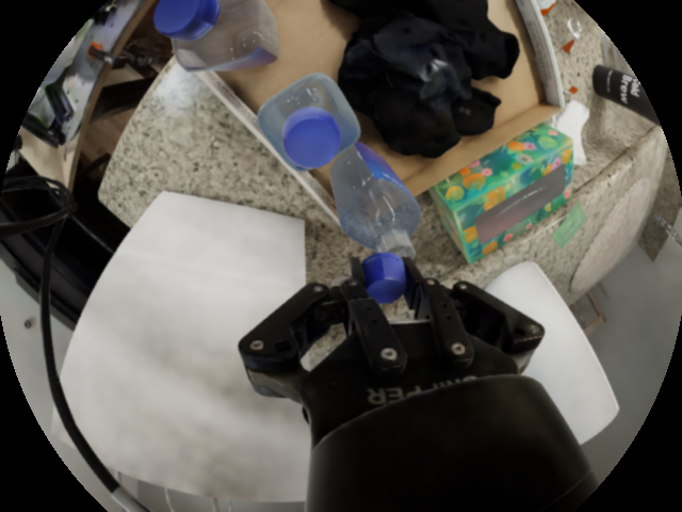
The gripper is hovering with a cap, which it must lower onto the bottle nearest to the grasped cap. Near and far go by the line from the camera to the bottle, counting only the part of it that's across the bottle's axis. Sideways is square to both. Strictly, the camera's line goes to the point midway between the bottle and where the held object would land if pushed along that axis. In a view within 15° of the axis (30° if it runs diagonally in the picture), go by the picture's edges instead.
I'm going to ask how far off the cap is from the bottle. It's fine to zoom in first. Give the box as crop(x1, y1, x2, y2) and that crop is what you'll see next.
crop(330, 210, 460, 340)
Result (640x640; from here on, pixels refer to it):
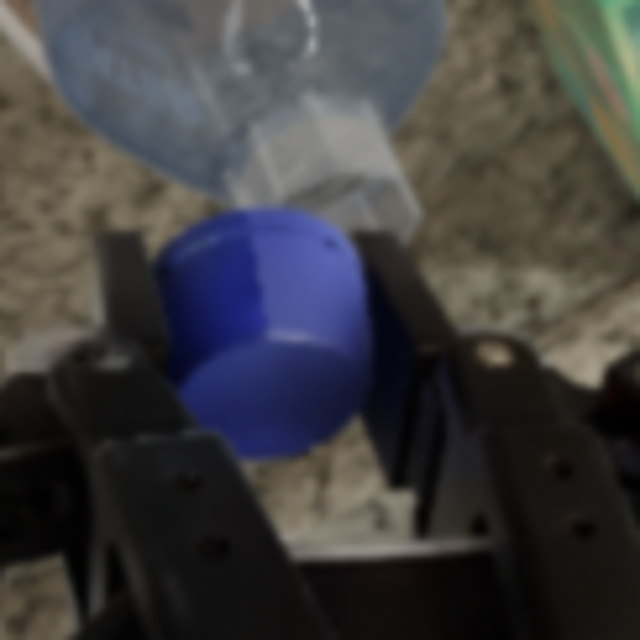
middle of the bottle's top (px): [338, 232]
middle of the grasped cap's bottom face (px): [250, 285]
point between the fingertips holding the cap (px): [241, 293]
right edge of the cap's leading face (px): [357, 254]
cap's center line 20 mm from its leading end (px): [268, 394]
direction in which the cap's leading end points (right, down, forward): [0.00, -0.68, 0.74]
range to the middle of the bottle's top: 17.1 cm
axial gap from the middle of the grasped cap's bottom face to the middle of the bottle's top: 4.5 mm
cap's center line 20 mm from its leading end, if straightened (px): [283, 393]
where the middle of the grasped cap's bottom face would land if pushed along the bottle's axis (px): [243, 263]
